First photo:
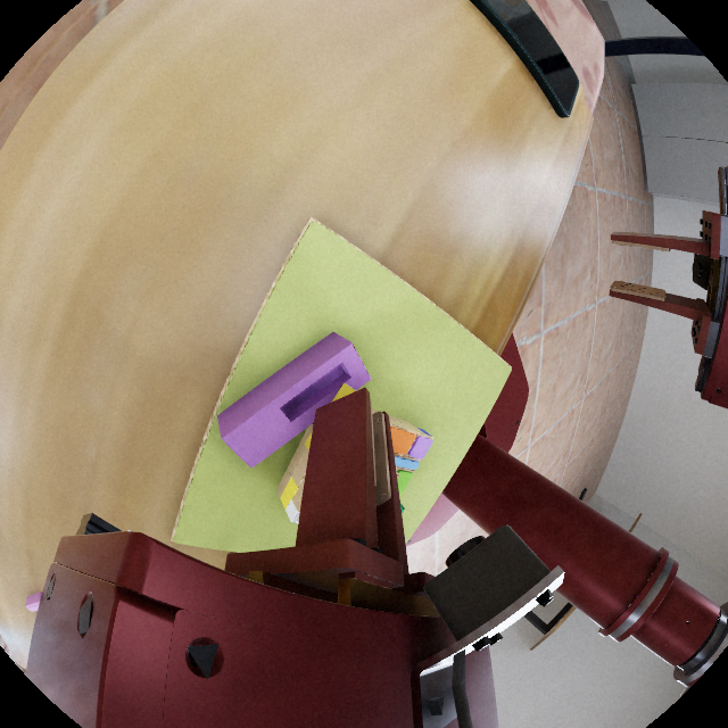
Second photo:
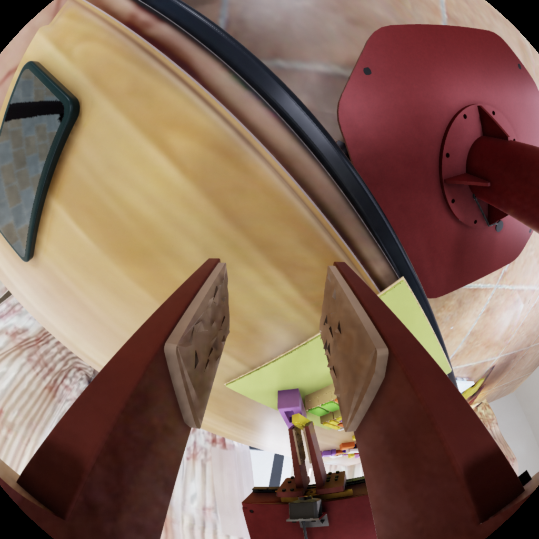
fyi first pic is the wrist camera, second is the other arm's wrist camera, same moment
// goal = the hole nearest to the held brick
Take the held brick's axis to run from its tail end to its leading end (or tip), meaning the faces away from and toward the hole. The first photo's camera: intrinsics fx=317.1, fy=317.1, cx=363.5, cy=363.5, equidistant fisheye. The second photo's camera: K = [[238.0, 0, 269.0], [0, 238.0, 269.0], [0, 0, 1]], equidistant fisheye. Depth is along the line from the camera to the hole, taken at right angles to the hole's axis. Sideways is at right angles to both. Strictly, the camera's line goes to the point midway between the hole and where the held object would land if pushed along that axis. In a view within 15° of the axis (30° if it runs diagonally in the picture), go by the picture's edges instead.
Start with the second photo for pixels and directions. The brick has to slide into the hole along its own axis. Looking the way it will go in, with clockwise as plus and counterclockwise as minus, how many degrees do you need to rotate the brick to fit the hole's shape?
+22°

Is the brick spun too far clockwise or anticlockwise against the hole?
anticlockwise

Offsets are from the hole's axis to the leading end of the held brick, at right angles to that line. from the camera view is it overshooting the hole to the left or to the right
to the right

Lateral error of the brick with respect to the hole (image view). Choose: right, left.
Right

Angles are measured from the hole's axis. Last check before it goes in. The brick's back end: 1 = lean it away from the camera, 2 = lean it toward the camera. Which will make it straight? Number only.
1

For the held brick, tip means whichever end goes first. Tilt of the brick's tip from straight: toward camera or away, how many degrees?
Away, 3°

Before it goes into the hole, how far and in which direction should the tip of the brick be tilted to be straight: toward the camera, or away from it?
3° toward the camera
